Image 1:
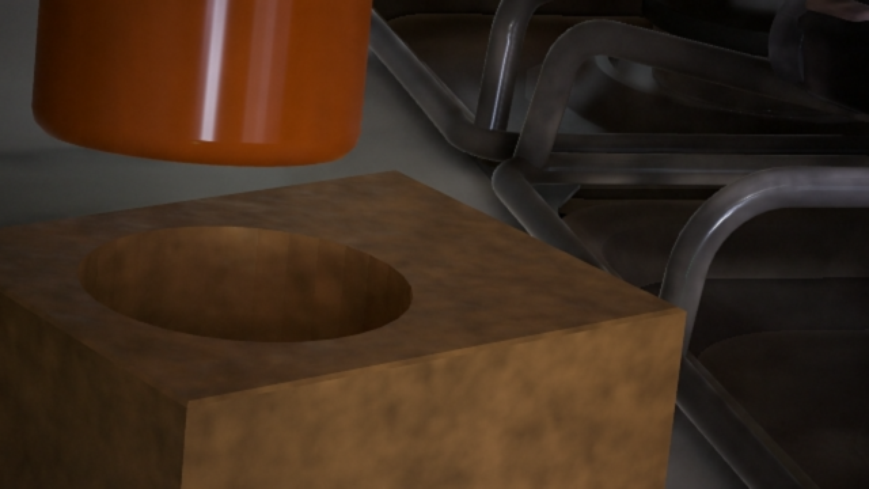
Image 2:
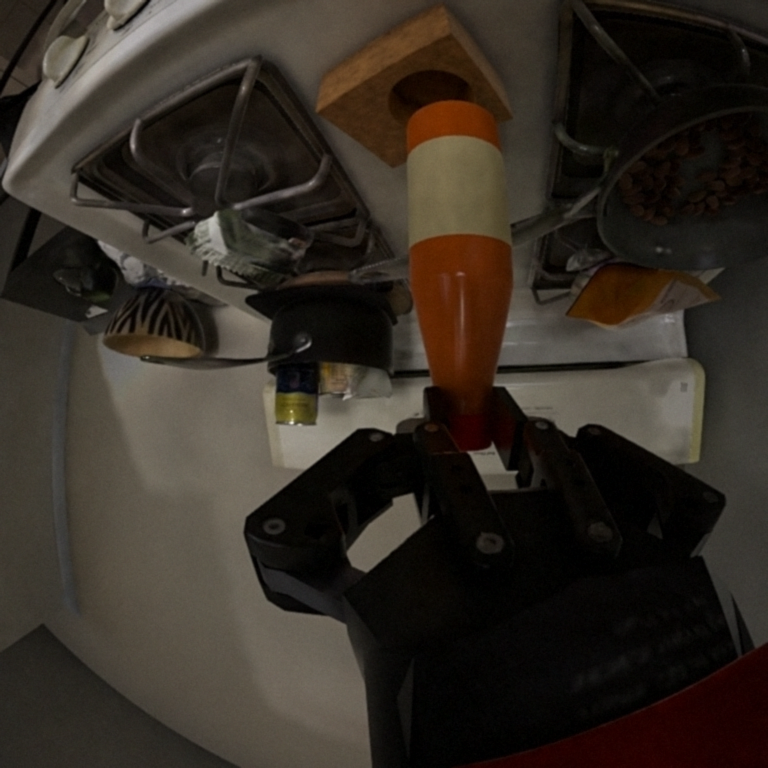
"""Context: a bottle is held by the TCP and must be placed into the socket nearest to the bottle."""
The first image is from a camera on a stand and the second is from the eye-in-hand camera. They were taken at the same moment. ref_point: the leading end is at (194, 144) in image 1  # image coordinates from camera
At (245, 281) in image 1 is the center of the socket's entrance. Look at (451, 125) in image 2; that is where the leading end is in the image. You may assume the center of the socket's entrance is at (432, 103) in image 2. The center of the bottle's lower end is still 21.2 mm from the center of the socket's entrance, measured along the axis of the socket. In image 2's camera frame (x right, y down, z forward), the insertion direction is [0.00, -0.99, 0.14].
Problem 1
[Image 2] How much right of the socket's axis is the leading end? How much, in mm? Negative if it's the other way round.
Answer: 9
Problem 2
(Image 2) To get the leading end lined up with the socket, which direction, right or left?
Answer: Left
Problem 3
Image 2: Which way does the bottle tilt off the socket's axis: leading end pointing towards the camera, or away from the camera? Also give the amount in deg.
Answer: 10 degrees towards
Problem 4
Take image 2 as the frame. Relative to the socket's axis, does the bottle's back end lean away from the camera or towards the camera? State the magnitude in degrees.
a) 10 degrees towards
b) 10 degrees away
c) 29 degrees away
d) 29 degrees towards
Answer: b
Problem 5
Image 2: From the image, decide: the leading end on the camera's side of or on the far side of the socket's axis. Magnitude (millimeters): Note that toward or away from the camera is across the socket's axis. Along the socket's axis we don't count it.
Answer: 0 mm
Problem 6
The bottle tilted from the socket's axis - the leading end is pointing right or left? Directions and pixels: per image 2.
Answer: Right
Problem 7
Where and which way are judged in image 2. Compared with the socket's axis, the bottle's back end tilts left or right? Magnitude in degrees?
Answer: 2 degrees left
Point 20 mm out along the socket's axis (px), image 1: (255, 153)
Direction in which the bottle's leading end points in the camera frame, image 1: [-0.09, 0.98, 0.16]
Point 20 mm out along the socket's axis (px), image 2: (434, 125)
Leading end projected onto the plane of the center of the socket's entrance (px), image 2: (448, 101)
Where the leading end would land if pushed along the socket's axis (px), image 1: (184, 281)
